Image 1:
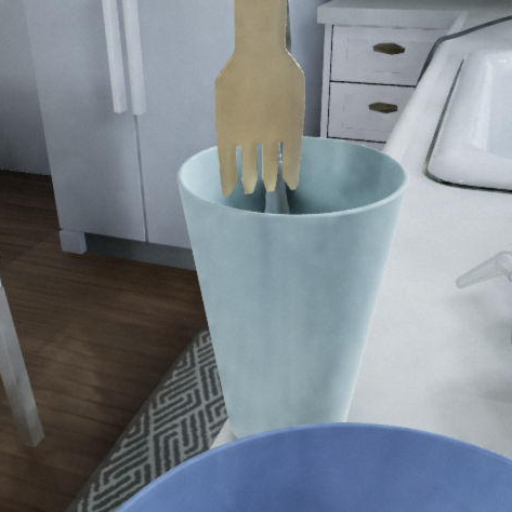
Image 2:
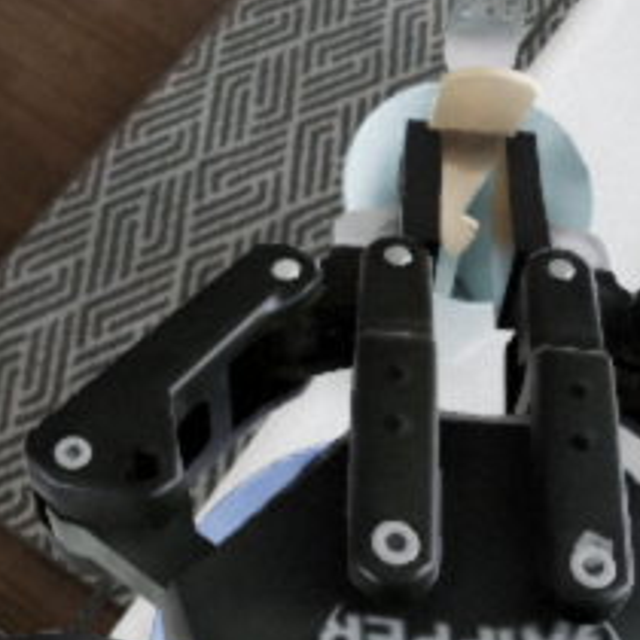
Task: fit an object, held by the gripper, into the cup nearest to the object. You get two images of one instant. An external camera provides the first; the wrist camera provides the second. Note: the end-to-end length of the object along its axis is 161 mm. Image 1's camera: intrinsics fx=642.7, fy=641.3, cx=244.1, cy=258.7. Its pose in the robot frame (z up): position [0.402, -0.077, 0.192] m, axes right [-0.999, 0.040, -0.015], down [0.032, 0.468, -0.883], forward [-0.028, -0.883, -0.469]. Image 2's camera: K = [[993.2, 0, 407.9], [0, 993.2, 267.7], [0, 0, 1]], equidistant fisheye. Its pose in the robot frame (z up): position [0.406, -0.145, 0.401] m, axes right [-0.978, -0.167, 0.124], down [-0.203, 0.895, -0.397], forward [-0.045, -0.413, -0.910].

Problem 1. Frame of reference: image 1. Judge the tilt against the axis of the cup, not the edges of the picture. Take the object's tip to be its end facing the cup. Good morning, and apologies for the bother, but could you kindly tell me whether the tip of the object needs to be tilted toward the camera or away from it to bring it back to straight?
Toward

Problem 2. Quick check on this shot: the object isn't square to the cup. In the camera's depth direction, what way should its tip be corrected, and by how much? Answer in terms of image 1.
Toward the camera, 14.0°

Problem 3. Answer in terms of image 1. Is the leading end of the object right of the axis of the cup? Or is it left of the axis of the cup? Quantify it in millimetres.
11.7 mm left

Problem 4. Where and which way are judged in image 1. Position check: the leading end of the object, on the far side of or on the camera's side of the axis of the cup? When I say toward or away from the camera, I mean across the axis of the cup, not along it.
Camera's side

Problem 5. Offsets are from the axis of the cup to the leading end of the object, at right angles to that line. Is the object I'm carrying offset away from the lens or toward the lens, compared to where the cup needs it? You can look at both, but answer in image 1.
It's offset toward the lens.
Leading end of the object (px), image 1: [259, 191]
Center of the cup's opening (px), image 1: [291, 169]
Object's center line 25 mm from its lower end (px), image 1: [260, 128]
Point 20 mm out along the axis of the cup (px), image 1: [292, 119]
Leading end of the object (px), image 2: [418, 249]
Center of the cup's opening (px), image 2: [471, 186]
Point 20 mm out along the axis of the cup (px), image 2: [482, 157]
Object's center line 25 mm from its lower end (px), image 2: [425, 233]
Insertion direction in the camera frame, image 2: [-0.12, 0.40, 0.91]
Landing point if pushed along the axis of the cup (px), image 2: [417, 252]
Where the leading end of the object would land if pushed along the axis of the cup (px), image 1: [259, 199]

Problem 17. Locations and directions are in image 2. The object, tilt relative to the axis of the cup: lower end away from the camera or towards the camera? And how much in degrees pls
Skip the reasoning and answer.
13.9° away

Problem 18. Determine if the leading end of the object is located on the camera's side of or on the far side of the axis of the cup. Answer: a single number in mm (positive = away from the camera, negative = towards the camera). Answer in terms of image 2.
-30.9

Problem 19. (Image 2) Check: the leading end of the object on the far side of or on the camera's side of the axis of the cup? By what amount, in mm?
30.9 mm to the camera's side
